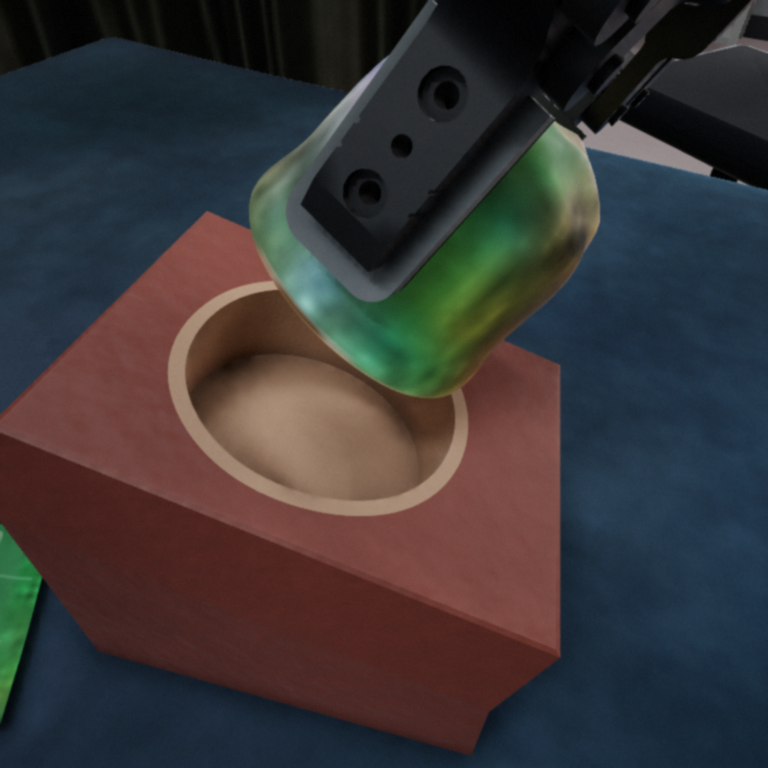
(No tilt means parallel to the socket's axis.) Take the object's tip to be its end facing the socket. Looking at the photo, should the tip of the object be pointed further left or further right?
It should be pointed further right.

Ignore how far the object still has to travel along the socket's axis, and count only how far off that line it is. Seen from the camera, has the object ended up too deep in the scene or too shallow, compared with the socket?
Too deep

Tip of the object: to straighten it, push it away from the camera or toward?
Away

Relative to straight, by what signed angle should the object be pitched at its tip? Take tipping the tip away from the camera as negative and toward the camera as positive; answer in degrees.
-9°

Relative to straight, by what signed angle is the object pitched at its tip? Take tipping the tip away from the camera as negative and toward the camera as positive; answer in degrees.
+9°
